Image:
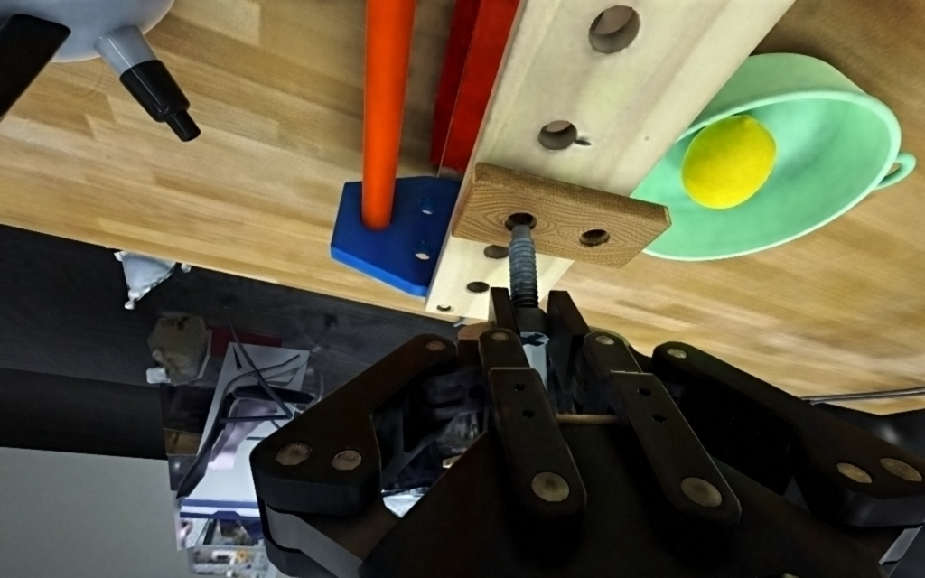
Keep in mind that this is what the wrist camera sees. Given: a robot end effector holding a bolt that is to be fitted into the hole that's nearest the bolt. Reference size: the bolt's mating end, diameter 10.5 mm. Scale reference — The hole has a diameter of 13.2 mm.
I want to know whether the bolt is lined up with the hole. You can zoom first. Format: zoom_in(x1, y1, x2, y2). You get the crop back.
zoom_in(460, 180, 580, 300)
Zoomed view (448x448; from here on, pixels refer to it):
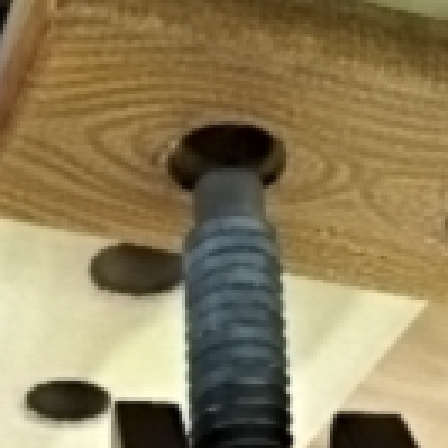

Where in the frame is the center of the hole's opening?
(226, 161)

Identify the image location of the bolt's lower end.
(228, 187)

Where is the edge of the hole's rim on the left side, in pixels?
(169, 164)

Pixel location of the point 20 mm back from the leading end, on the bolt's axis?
(235, 332)

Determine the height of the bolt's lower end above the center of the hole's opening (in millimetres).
2.0

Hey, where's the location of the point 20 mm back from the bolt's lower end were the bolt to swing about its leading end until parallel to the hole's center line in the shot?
(232, 331)

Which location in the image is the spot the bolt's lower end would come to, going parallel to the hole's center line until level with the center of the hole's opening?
(227, 173)

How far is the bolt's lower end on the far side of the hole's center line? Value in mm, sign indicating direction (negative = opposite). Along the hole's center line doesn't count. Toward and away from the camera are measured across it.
2.3

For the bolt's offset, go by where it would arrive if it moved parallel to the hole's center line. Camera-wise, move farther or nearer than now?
Nearer

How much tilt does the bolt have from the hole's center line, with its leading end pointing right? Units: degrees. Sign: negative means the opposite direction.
-1

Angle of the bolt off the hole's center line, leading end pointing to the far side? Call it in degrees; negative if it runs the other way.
0
